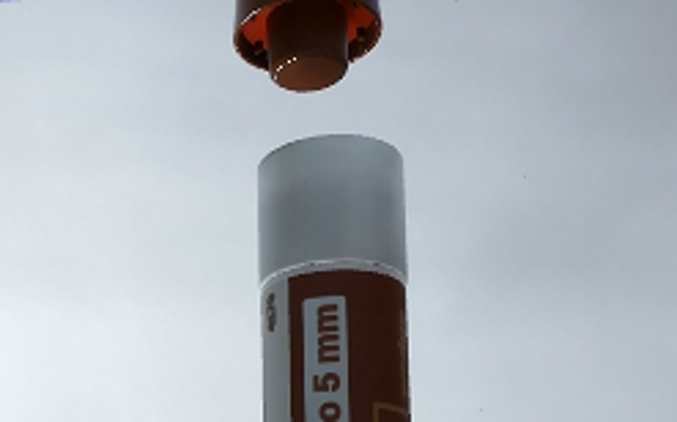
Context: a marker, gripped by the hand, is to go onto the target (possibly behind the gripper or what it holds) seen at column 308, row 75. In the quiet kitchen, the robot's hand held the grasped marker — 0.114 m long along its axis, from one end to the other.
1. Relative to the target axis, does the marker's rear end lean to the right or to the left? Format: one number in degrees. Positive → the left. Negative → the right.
1

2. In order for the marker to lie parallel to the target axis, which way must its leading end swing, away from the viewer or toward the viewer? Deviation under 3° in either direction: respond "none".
none

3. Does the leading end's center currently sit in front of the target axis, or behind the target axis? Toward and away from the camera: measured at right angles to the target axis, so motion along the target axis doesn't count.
In front

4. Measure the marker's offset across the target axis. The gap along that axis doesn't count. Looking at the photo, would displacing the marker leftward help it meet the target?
Yes

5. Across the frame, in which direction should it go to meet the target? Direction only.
left

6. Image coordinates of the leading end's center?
[329, 166]

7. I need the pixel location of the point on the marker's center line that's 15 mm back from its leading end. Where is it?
[332, 281]

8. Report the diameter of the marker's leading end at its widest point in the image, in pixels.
147

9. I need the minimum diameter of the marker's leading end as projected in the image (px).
63

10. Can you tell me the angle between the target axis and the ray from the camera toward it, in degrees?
61

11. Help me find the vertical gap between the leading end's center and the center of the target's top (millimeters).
14.5

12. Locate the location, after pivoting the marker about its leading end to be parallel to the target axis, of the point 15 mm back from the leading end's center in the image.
[334, 280]
